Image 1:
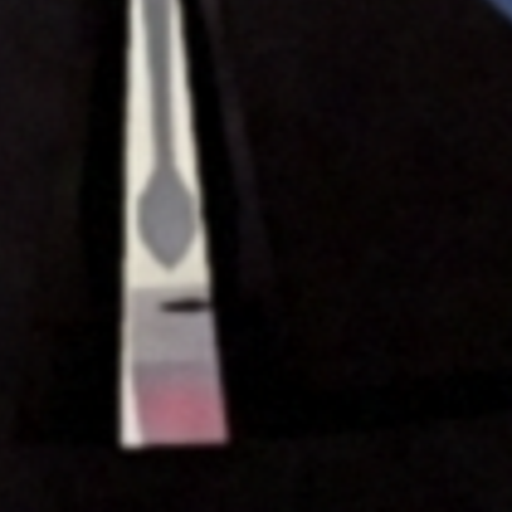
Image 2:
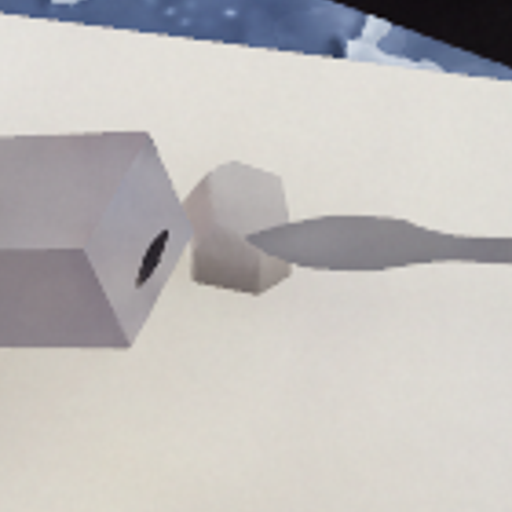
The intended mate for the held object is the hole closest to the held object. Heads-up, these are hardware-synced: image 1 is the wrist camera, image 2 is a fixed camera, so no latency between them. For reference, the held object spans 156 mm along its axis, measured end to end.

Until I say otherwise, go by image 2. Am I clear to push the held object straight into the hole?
No. Swing the held object's rear end 4° toward the top of the picture and 2° nearer to the camera, pivoting on its leading end. Shift the held object 1.9 mm toward the bottom of the picture and 1.0 mm nearer to the camera. Then push it straight in.
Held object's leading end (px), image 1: (169, 271)
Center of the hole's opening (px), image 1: (188, 305)
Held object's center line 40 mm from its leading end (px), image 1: (158, 45)
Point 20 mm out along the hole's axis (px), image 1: (182, 220)
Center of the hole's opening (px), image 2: (152, 258)
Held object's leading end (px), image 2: (245, 237)
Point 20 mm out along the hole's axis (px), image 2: (340, 256)
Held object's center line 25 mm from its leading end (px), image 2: (498, 252)
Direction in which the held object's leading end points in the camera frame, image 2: [-0.82, -0.12, 0.57]
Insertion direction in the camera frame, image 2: [-0.79, -0.05, 0.61]
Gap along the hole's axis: 9.6 mm
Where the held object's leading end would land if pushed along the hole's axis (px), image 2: (157, 238)
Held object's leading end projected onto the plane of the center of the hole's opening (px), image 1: (173, 310)
